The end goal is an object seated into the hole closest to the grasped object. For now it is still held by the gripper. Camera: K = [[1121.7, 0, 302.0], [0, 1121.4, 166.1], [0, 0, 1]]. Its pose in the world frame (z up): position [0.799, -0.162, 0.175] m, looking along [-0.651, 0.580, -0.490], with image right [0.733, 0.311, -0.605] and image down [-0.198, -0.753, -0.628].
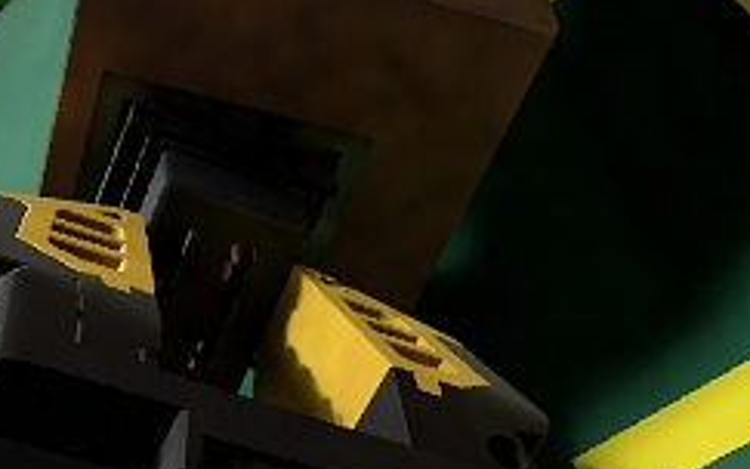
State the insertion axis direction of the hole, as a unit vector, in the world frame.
[-0.38, 0.93, 0.00]

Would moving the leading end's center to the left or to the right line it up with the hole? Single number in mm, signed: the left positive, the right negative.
-1.5

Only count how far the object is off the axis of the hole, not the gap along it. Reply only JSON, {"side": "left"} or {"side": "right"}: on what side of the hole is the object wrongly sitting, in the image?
{"side": "left"}

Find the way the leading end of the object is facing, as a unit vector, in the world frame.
[-0.63, 0.76, -0.17]

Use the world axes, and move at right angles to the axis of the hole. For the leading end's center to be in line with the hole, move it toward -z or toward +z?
-z

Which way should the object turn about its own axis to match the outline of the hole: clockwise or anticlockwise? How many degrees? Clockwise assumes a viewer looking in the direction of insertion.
Anticlockwise, 7°

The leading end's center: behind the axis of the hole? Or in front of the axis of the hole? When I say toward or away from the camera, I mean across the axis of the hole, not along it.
In front

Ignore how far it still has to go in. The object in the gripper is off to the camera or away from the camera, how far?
To the camera, 1.5 mm.

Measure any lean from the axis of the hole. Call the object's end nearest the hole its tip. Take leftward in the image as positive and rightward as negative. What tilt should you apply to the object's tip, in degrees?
-5°

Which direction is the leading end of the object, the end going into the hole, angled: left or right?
left

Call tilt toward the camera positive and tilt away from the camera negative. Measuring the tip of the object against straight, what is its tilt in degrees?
-19°

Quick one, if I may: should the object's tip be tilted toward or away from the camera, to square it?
Toward
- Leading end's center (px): [196, 234]
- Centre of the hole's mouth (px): [206, 211]
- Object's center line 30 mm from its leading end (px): [202, 301]
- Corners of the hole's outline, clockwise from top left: [123, 97], [343, 153], [277, 309], [80, 265]
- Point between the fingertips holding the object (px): [203, 270]
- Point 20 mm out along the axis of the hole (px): [198, 277]
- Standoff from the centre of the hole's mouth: 9.3 mm
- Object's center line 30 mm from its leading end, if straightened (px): [182, 344]
